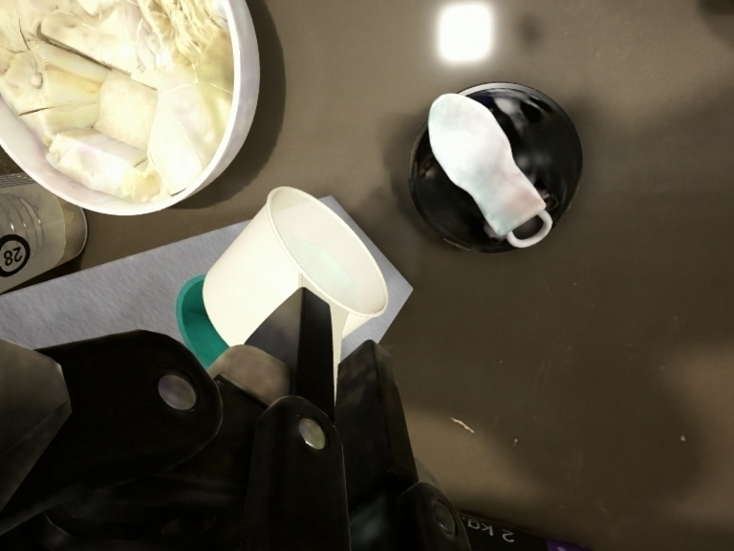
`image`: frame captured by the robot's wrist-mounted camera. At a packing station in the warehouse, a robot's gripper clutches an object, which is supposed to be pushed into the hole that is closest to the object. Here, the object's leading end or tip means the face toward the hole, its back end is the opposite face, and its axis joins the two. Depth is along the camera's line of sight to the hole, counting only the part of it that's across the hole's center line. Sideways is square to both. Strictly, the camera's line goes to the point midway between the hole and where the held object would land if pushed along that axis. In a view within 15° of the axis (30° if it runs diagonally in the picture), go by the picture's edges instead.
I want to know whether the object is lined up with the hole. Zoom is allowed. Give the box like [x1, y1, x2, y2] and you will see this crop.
[100, 200, 380, 480]
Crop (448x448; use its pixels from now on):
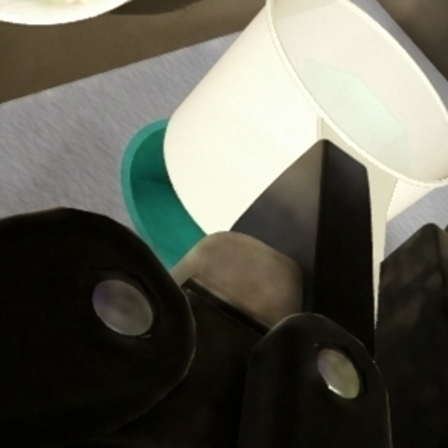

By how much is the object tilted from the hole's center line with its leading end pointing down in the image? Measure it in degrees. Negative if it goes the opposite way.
-1

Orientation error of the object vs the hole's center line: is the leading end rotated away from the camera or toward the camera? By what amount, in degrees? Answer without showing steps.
Toward, 1 deg

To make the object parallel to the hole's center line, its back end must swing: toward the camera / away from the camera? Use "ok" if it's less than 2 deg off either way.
ok

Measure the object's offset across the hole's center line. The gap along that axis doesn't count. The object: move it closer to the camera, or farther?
Farther
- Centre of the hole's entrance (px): (230, 211)
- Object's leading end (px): (252, 188)
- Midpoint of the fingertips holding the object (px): (349, 239)
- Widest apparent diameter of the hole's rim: 220 px
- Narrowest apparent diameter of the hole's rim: 139 px
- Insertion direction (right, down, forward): [-0.70, 0.61, 0.38]
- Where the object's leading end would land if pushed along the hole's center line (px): (224, 214)
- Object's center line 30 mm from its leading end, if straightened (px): (347, 99)
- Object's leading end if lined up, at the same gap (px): (257, 185)
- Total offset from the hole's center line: 1.9 mm
